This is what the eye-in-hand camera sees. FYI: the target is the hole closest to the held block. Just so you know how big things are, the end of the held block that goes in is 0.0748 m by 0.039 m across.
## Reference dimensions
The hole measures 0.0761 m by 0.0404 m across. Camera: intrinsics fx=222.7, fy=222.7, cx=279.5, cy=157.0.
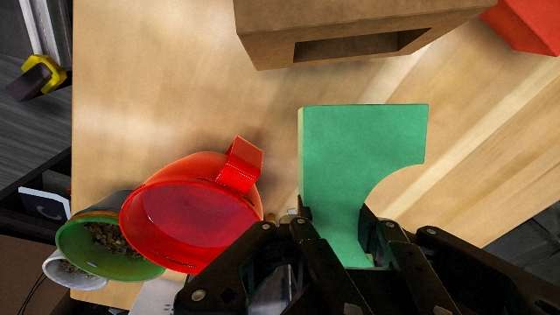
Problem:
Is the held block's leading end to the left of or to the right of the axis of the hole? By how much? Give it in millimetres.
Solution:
right, 0.1 mm
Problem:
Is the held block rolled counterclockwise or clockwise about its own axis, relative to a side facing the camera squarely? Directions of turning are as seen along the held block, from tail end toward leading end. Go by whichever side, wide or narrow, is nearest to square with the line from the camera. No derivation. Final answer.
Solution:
clockwise
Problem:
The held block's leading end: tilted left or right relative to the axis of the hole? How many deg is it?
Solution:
right, 5°
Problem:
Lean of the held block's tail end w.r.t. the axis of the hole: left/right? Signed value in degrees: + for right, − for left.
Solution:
-5
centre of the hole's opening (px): [352, 47]
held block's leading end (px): [355, 106]
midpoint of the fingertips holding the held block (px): [327, 207]
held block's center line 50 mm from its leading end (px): [353, 178]
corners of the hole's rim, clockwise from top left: [294, 42], [433, 27], [397, 51], [292, 62]
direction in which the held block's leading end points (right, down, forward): [-0.02, -0.99, -0.15]
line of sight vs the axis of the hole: 74°
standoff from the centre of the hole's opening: 36.8 mm
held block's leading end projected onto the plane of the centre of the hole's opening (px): [352, 48]
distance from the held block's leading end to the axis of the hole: 1.8 mm
